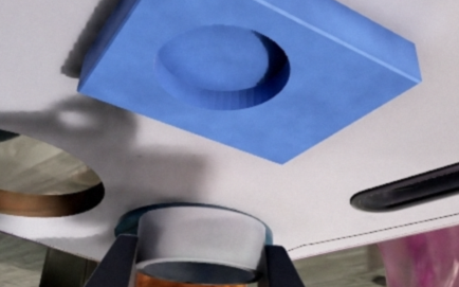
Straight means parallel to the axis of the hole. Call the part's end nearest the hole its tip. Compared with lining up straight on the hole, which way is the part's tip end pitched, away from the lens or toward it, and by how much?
Toward the lens, 5°

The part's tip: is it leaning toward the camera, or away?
toward

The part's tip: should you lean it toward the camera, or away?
away

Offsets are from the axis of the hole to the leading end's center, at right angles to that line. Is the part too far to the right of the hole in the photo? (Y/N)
N

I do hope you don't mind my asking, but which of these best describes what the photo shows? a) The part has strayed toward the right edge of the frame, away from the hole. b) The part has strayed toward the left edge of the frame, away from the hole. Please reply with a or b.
b

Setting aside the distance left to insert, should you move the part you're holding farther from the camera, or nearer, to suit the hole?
Nearer

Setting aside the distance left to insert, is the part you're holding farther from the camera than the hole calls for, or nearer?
Farther

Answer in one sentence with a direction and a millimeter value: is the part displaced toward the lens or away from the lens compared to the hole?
It is displaced 11.8 mm away from the lens.
